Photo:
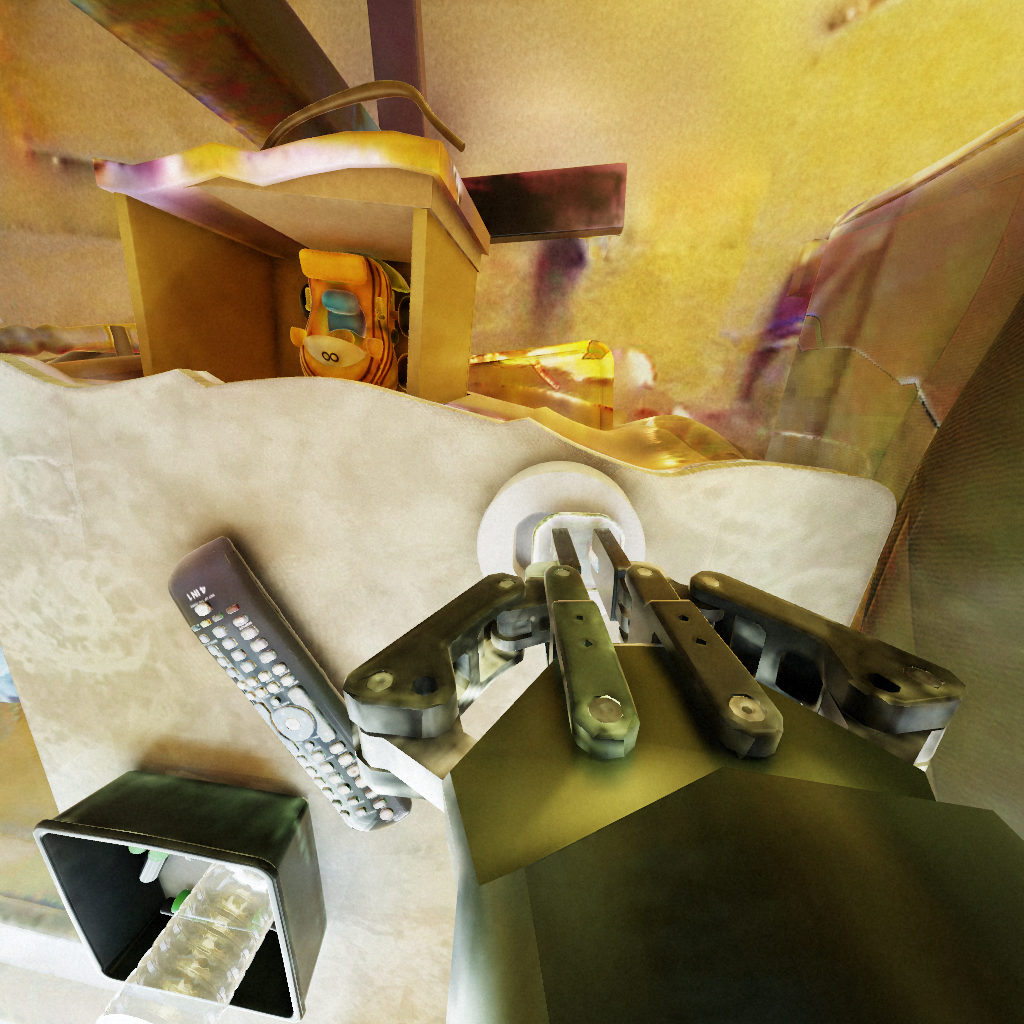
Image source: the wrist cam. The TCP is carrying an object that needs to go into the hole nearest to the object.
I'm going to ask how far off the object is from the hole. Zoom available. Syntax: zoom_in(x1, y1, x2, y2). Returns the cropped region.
zoom_in(450, 400, 720, 670)
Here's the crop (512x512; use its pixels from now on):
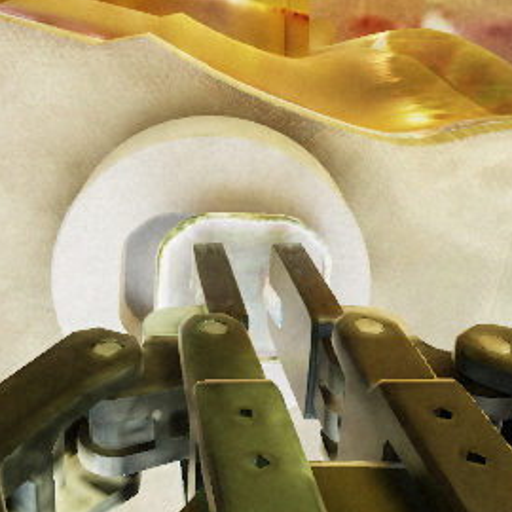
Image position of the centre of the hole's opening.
[206, 289]
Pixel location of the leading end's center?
[239, 287]
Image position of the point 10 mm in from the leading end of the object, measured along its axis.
[247, 301]
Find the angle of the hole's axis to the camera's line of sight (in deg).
23 degrees
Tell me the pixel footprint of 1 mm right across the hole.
4.1
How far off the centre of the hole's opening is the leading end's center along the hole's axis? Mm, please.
5.0 mm
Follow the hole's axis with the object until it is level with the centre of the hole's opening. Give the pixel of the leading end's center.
[239, 279]
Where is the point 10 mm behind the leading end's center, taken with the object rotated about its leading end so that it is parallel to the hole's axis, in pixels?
[240, 305]
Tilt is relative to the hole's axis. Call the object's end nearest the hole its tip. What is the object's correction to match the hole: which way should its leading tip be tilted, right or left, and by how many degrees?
Right, 8 degrees
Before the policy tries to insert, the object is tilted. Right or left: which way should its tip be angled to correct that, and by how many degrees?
Right, 8 degrees
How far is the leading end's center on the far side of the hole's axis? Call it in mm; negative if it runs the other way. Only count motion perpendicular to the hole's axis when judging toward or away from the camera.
-2.8
